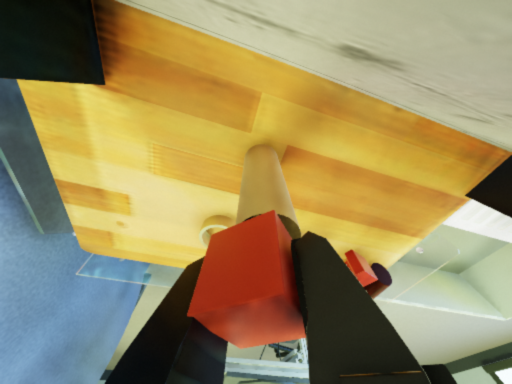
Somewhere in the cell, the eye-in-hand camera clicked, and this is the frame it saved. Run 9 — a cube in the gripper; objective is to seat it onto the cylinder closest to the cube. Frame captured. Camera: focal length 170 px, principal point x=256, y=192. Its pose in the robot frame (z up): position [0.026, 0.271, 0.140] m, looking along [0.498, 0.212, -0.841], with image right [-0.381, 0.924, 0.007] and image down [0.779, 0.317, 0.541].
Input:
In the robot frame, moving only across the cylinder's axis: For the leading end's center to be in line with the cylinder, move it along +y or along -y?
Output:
+y

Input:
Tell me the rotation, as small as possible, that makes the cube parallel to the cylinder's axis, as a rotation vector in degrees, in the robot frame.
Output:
[-1, -1, 0]

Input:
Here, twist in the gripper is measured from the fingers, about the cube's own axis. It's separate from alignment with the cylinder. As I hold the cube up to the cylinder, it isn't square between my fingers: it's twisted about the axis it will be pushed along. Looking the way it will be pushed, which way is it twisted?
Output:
Counterclockwise

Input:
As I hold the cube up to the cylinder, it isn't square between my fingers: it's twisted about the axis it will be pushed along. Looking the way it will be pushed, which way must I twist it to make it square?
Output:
Clockwise

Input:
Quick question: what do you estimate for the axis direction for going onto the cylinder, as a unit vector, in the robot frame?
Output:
[0.00, 0.00, -1.00]

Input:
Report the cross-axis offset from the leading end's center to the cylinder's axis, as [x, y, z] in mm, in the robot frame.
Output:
[-3.9, 2.8, 0.0]

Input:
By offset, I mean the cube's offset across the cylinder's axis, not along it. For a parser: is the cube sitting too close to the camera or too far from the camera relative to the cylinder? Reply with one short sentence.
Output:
It is too far from the camera.

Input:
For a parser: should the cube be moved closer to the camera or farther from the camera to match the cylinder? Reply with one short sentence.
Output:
It should be moved closer to the camera.

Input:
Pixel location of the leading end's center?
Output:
x=258, y=243

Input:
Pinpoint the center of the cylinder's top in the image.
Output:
x=267, y=238

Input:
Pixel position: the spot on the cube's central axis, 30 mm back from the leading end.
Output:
x=257, y=326

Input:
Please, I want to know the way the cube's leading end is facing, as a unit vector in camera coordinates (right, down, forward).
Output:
[0.01, -0.55, 0.84]

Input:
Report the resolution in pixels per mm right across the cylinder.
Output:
2.3

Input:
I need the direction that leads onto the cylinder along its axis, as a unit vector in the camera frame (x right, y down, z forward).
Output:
[-0.01, -0.54, 0.84]

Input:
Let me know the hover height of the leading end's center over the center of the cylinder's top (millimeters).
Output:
0.5 mm

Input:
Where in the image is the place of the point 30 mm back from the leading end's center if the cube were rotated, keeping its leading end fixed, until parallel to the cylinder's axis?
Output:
x=259, y=325

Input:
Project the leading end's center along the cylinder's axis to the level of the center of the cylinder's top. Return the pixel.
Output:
x=258, y=242

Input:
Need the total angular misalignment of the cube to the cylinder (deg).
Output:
1 deg
